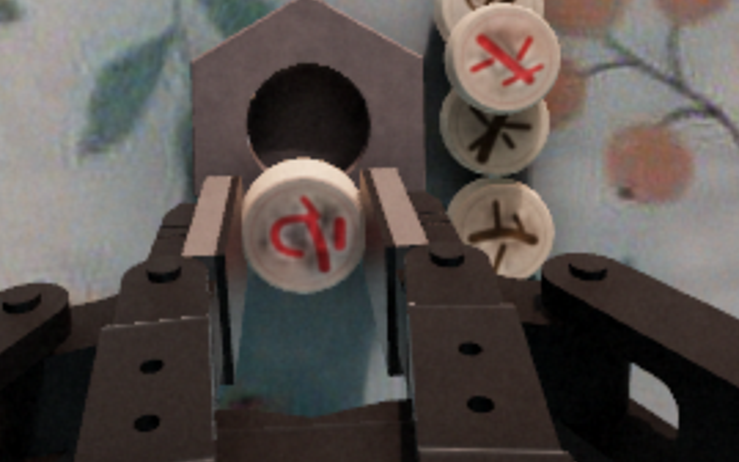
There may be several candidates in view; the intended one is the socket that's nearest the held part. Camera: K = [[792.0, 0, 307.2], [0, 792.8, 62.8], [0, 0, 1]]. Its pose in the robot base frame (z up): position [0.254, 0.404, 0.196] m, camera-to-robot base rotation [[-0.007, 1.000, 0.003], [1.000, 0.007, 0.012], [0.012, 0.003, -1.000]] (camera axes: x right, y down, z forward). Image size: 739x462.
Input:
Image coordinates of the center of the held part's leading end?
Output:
[302, 214]

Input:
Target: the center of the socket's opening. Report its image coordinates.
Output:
[308, 126]

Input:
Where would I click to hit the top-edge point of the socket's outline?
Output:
[308, 63]

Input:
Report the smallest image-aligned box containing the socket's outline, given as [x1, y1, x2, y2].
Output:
[245, 63, 370, 188]

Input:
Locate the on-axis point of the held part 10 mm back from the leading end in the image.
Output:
[303, 235]

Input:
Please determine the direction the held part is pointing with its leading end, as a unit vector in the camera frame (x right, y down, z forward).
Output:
[-0.02, -0.21, 0.98]

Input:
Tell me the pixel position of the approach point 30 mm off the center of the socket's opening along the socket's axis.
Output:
[310, 140]

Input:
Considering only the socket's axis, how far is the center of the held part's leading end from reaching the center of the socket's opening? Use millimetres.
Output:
Hard to tell when looking along the axis: probably 0 to 14 mm. A look from the side would help.

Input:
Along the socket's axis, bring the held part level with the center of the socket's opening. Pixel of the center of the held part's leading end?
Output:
[302, 210]

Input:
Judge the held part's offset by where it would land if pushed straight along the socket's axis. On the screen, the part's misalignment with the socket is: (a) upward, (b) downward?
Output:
(b) downward

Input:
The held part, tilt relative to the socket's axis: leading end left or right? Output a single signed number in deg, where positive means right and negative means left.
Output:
-1

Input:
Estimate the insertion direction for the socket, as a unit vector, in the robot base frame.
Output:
[0.00, 0.00, -1.00]

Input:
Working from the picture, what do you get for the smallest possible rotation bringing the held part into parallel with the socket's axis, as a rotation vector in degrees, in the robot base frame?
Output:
[1, -12, 0]

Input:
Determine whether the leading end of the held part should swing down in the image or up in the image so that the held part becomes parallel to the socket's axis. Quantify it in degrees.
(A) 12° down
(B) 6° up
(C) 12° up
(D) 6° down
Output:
A

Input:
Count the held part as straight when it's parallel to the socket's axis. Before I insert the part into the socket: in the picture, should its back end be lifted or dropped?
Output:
Lifted

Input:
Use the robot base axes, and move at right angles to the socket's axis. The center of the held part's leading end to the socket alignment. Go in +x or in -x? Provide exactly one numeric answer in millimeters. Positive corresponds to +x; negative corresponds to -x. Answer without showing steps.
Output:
-17.5
